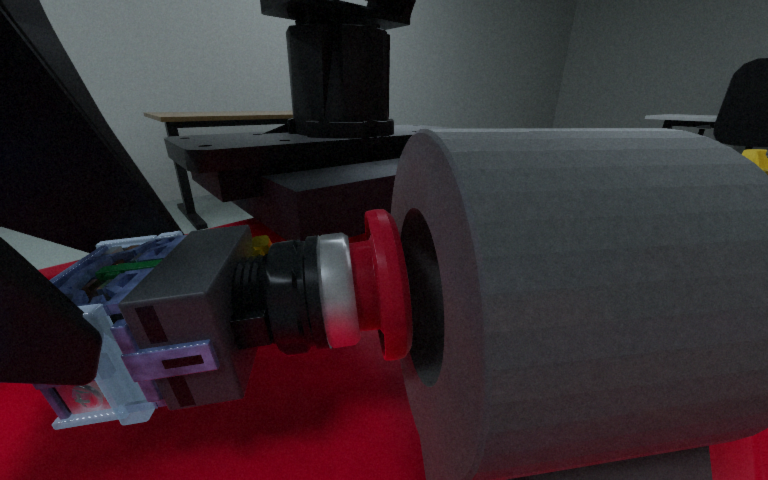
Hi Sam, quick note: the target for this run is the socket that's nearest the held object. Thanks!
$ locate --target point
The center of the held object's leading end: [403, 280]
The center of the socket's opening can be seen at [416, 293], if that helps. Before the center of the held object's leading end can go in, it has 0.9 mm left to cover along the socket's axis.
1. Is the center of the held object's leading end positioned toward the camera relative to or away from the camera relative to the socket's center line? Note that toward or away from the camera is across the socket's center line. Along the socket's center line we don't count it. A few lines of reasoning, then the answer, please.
Leading end at [403, 280], socket at [416, 293]
Gap along the axis ≈ 0.9 mm
Pushed straight in, it lands at [406, 279]
Its miss has a component of 8.1 px away from the camera
Scale that way ≈ 0.86 px/mm
Offset = 8.1 / 0.86 = 9.4 mm
=> away
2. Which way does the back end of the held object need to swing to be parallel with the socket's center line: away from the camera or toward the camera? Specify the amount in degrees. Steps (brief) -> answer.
If it were straight, the held object would be seen about 79° from end-on
It's seen about 82° from end-on
Its back end leans 82 - 79 = 3° away from the camera, so its leading end points toward the camera
=> toward, 3°
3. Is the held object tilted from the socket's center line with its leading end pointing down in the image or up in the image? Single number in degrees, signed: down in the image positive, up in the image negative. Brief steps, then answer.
Leading end at [403, 280]
50 mm back along its center line: [209, 306]
If it were straight, that would be at [204, 294]
The difference has a component of 12.9 px down in the image
At about 4.06 px/mm, that's 12.9 / 4.06 = 3.2 mm
Its back end leans asin(3.2 / 50) = 4° that way, so its leading end points up in the image
=> -4
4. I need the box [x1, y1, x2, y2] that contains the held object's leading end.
[392, 214, 419, 348]
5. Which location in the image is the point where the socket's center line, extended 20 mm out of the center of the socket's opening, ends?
[331, 300]
